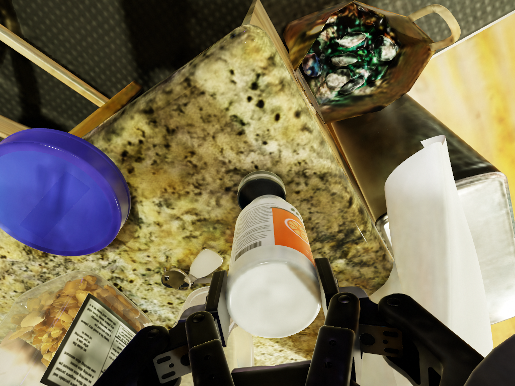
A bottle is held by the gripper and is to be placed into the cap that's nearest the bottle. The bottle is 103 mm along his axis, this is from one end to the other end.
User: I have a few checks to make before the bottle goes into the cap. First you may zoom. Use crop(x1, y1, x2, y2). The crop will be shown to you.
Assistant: crop(120, 106, 400, 386)
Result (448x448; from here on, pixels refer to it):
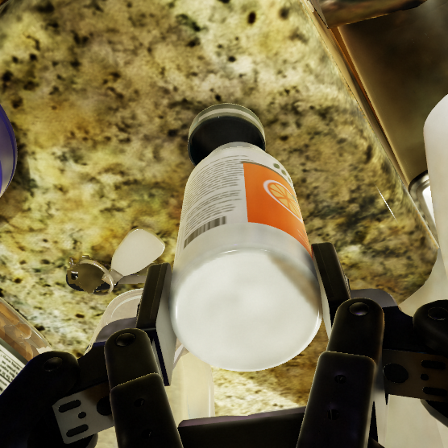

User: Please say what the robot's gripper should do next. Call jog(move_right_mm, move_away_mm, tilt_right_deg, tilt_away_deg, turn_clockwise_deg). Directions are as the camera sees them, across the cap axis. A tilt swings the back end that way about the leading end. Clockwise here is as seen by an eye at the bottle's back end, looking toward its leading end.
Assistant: jog(-5.8, -7.9, -1, 12, 0)

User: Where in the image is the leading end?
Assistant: [238, 176]

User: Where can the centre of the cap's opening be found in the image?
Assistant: [226, 149]

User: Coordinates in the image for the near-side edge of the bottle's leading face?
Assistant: [237, 141]

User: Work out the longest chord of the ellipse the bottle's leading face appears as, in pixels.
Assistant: 74

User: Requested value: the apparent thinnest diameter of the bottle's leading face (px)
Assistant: 67

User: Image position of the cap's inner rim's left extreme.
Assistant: [189, 149]

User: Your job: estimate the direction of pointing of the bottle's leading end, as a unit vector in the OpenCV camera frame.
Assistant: [0.01, -0.36, 0.93]

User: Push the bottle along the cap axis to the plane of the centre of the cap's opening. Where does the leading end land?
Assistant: [237, 162]
